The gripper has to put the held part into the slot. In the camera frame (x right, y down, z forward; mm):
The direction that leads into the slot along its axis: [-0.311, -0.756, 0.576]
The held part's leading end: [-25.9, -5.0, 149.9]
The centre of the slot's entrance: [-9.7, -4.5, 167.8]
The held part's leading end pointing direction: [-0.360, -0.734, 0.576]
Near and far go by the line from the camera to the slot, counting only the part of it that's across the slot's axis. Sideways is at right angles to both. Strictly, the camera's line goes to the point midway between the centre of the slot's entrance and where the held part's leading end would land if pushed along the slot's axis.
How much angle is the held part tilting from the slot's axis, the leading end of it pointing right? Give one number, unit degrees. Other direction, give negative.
-3

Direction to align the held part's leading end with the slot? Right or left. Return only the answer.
Right

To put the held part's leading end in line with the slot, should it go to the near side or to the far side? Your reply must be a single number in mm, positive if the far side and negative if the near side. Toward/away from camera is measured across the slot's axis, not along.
16.6
